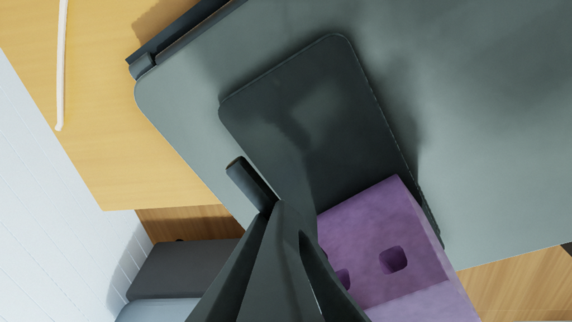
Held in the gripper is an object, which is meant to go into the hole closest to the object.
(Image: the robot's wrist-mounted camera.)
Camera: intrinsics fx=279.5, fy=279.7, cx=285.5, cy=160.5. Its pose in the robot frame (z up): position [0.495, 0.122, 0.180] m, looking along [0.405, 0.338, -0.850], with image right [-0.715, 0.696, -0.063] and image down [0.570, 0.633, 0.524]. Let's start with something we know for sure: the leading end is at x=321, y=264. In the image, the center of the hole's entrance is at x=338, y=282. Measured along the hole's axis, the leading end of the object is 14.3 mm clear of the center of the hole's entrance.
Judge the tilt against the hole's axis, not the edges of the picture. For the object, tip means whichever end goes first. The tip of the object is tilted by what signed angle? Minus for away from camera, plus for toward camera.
+8°

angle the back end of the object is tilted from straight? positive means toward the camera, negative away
-8°

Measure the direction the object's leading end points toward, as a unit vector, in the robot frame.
[0.09, 0.98, 0.16]

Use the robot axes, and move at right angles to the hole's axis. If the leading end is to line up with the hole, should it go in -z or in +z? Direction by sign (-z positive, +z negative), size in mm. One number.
-1

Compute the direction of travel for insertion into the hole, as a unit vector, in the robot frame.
[0.09, 1.00, 0.00]

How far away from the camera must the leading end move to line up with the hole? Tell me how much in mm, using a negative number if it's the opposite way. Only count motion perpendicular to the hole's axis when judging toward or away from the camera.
0

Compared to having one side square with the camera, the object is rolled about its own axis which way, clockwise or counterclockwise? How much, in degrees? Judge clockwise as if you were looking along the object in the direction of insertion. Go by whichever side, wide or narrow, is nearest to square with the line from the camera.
27 deg clockwise

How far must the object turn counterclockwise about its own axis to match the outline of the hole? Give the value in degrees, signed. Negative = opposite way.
-4

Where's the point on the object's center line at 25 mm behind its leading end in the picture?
x=287, y=225

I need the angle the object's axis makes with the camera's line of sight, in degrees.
57

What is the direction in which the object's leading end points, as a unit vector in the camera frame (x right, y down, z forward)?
[0.61, 0.76, 0.23]

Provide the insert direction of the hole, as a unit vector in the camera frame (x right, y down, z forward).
[0.63, 0.68, 0.37]

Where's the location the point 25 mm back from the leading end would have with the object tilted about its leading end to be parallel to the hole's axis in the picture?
x=286, y=231

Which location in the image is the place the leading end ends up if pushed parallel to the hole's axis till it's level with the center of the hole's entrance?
x=338, y=281
